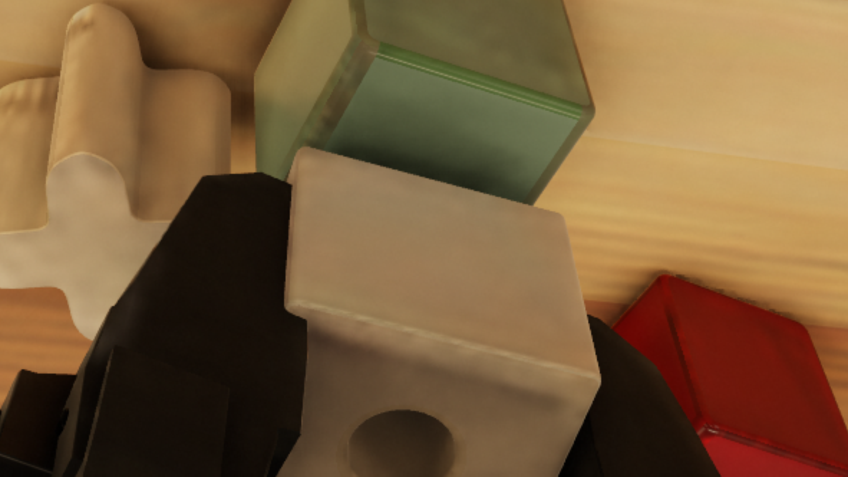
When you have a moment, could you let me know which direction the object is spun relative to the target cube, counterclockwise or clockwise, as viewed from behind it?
Counterclockwise
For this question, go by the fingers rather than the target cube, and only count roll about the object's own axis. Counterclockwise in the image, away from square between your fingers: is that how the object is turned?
Yes
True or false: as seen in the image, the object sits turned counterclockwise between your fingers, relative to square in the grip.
True
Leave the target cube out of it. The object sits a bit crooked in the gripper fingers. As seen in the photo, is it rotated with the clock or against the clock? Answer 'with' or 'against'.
against
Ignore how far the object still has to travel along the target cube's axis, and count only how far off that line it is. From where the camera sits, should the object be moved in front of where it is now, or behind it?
in front
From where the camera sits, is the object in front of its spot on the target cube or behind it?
behind
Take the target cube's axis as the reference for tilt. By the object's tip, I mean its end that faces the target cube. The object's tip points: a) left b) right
b
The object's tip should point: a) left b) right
a
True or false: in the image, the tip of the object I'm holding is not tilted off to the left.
True
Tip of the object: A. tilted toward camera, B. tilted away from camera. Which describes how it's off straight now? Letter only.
B
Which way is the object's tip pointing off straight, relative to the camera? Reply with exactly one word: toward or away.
away
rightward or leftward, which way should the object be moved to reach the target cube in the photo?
rightward
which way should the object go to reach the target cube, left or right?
right
